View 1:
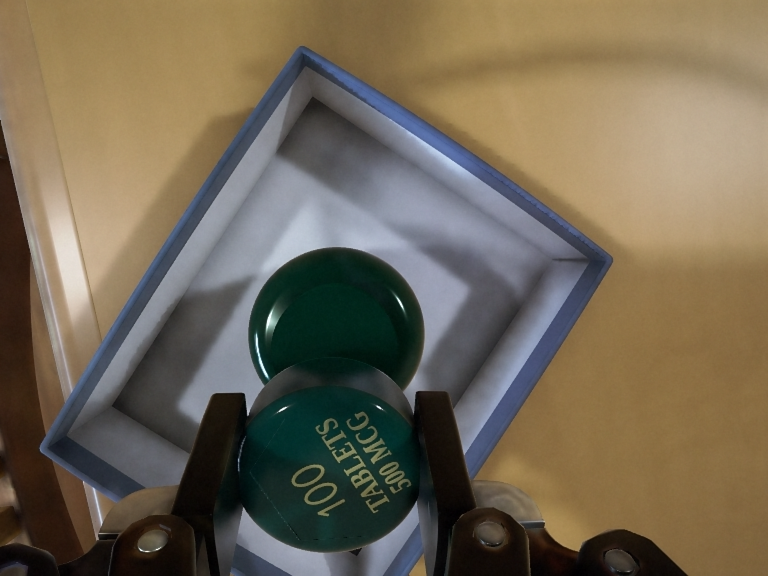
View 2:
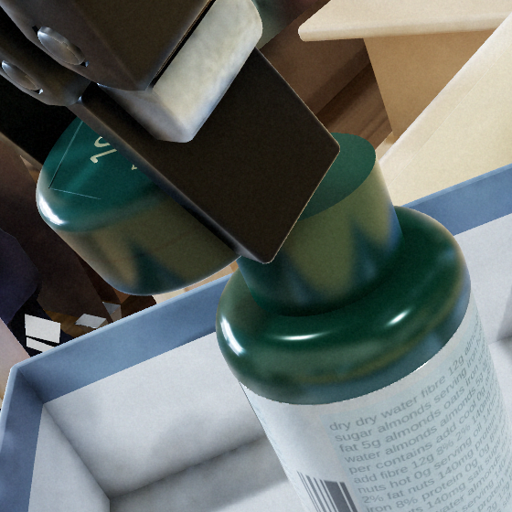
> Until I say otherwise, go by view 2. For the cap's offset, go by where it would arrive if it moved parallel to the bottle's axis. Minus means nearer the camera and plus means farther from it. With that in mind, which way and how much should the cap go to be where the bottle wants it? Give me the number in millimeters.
+9.1 mm
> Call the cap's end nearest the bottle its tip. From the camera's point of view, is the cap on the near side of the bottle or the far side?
The near side.
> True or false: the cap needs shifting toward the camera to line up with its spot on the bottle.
False
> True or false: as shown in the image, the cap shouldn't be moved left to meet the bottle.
True
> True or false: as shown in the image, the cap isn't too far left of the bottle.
False
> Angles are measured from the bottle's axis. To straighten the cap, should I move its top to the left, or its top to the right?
Top to the right
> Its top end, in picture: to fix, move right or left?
right
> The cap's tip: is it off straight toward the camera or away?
Away, by 6.6°.
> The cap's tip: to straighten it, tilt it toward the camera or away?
Toward, by 6.6°.
